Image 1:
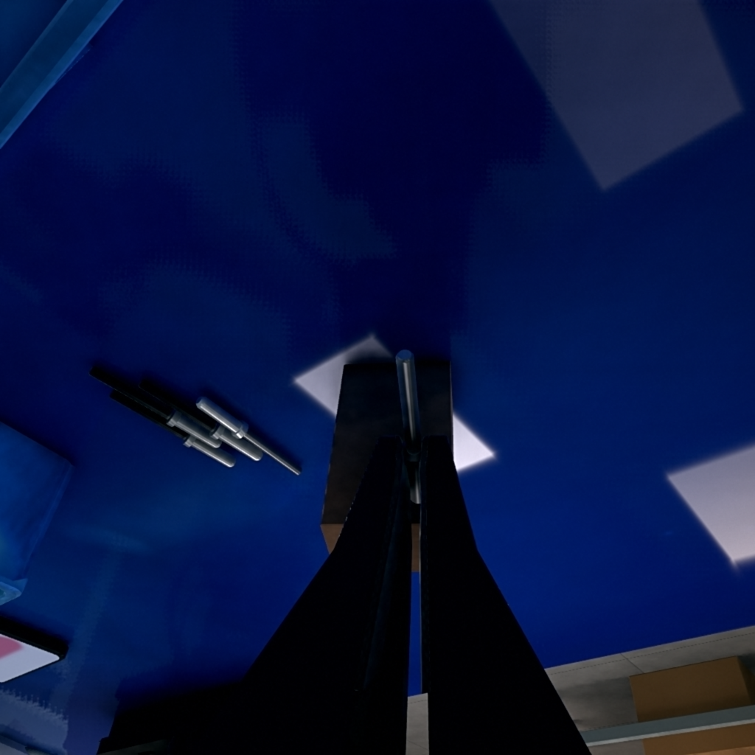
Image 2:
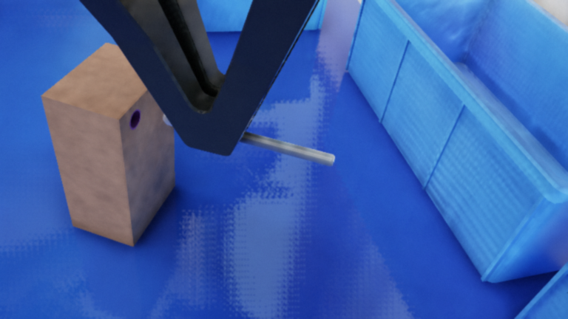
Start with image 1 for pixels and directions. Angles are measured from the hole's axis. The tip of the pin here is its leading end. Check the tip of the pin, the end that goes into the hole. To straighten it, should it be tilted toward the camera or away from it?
Toward the camera

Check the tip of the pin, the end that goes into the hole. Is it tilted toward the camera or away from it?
Away from it

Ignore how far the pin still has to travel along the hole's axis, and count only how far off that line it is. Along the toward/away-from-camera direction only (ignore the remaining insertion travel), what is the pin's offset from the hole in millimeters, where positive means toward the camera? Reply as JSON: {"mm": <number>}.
{"mm": 5}
